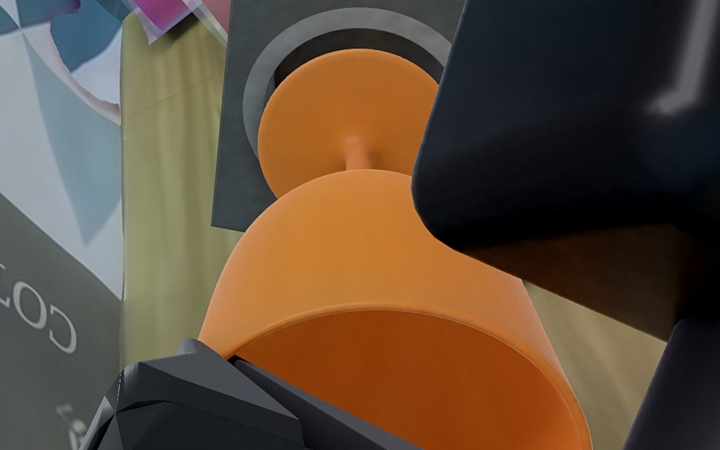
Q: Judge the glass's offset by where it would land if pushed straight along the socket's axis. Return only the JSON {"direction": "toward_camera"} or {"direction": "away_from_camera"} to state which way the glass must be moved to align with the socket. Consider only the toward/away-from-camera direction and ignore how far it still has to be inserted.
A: {"direction": "toward_camera"}

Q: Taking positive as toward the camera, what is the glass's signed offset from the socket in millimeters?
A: -3 mm

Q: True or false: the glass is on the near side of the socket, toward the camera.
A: False

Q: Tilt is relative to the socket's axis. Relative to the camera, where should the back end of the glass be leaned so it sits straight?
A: Away from the camera

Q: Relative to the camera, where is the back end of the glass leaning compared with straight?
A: Toward the camera

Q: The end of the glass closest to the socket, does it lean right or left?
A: It leans left.

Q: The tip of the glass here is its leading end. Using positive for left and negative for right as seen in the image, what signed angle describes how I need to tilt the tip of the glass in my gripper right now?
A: -4°

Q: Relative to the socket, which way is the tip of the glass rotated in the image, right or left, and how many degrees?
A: Left, 4 degrees
